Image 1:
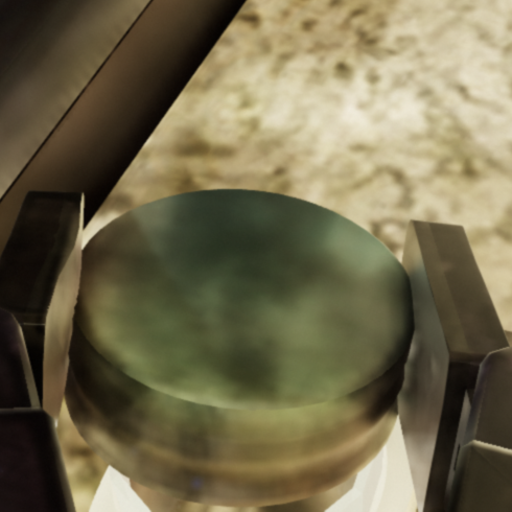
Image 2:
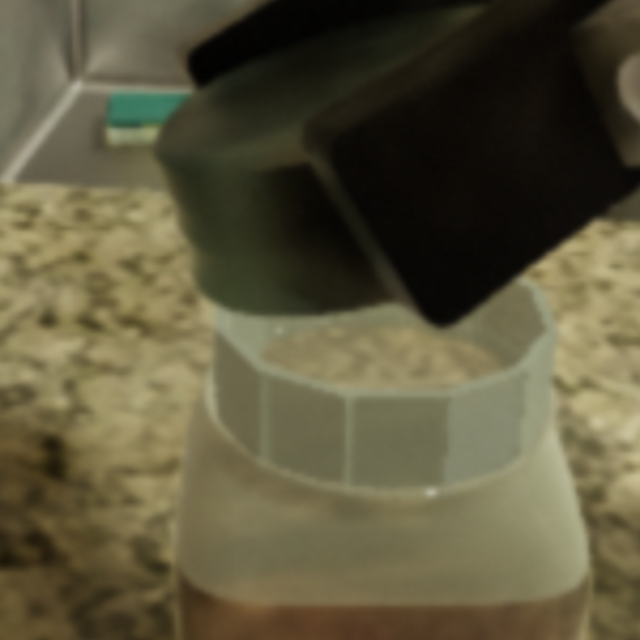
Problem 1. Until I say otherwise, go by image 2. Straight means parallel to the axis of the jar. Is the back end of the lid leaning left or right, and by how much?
Left, 19°
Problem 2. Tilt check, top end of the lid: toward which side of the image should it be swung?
Right
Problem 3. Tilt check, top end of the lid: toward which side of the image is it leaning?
Left
